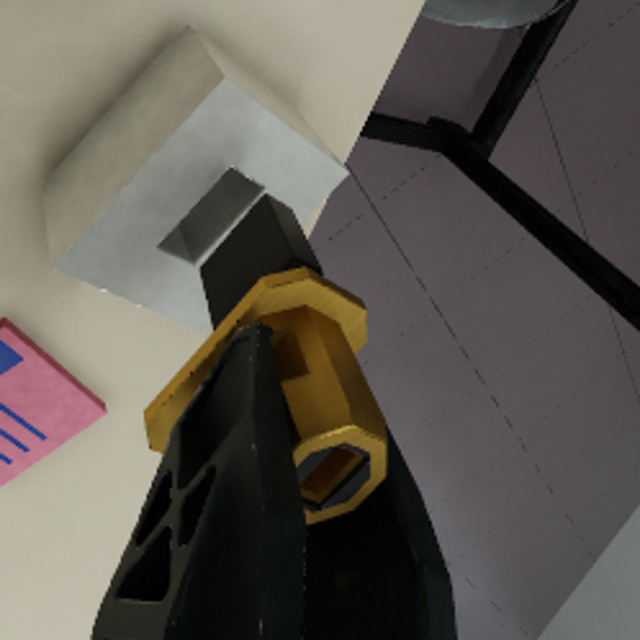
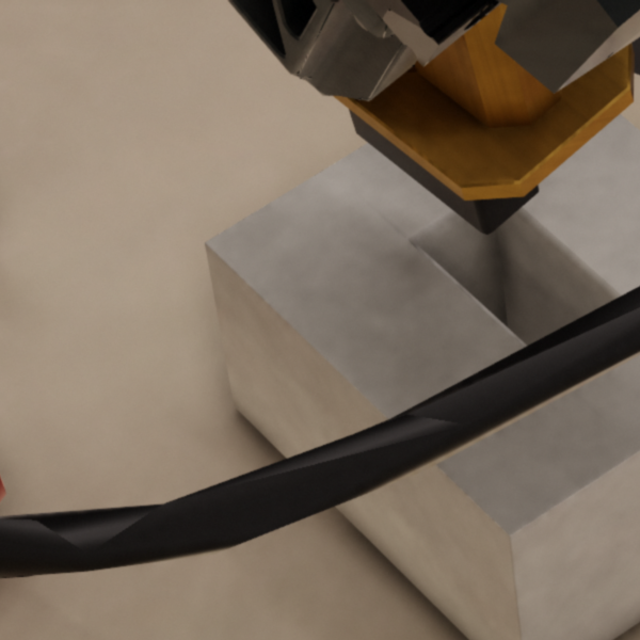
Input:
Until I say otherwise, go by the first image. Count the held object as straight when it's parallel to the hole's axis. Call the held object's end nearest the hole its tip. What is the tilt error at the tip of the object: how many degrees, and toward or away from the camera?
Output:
7° away from the camera
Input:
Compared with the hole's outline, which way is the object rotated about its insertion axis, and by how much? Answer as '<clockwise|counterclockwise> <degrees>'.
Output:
counterclockwise 4
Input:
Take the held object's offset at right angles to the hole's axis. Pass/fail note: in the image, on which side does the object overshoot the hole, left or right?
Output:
Right
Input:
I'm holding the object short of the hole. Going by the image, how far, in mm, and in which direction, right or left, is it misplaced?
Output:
5.1 mm, right
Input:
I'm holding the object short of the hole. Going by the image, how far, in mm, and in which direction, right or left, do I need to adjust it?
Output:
5.1 mm, left
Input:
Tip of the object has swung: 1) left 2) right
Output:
2
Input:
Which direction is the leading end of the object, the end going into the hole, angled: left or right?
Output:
right
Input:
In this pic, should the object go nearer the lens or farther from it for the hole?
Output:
Farther
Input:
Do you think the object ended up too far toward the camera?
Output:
Yes
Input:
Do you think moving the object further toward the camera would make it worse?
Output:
Yes
